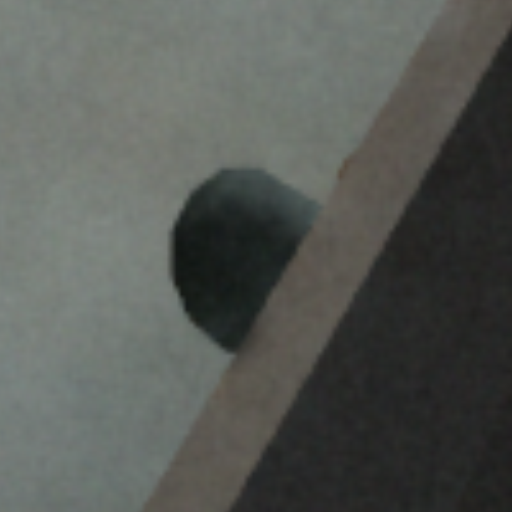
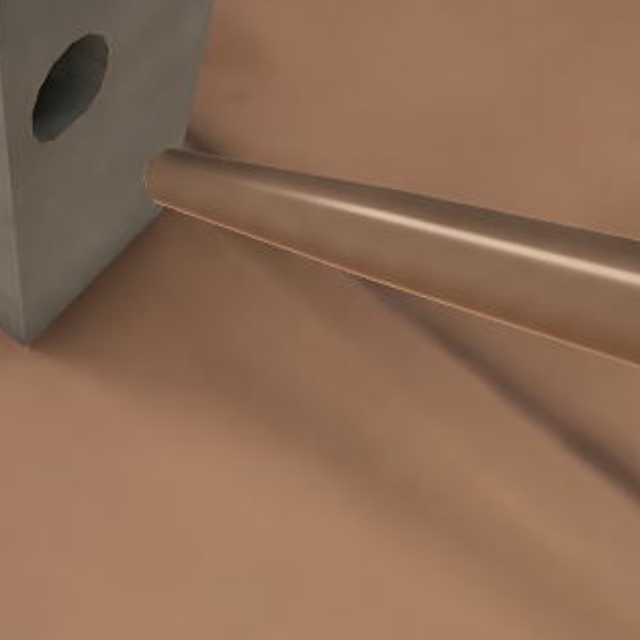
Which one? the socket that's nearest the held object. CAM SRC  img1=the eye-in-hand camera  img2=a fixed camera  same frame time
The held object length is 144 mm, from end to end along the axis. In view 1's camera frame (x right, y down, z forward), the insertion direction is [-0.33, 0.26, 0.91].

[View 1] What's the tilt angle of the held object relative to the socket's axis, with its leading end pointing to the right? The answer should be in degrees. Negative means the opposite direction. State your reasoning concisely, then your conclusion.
Leading end at (375, 190)
10 mm back along its center line: (409, 183)
If it were straight, that would be at (440, 142)
The difference has a component of 28.1 px to the left
At about 15.86 px/mm, that's 28.1 / 15.86 = 1.8 mm
Its rear end leans asin(1.8 / 10) = 10° that way, so its leading end points to the right
Final answer: +10
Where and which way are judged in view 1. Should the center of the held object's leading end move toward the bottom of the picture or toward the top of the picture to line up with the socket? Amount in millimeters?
1.6 mm down
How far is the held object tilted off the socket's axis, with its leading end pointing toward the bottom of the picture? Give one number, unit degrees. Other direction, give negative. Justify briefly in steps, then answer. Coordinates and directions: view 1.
Leading end at (375, 190)
10 mm back along its center line: (409, 183)
If it were straight, that would be at (440, 142)
The difference has a component of 41.6 px toward the bottom of the picture
At about 16.3 px/mm, that's 41.6 / 16.3 = 2.6 mm
Its rear end leans asin(2.6 / 10) = 15° that way, so its leading end points toward the top of the picture
Final answer: -15
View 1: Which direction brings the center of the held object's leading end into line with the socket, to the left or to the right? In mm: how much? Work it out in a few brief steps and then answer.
Leading end at (375, 190), socket at (259, 261)
Gap along the axis ≈ 12.4 mm
Pushed straight in, it lands at (305, 243)
Its miss has a component of 46.2 px to the right
Scale that way ≈ 14.19 px/mm
Offset = 46.2 / 14.19 = 3.3 mm
Final answer: 3.3 mm left
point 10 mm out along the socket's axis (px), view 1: (313, 220)
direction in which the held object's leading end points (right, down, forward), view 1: [-0.15, 0.02, 0.99]
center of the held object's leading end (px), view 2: (152, 172)
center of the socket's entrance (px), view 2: (71, 89)
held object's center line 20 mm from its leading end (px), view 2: (365, 229)
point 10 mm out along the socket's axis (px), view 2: (149, 130)
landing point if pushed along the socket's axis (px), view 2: (57, 118)
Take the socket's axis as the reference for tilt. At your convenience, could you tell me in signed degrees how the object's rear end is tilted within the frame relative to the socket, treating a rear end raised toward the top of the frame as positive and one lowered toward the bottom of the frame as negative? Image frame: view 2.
+13°
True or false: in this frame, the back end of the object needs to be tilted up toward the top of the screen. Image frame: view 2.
False
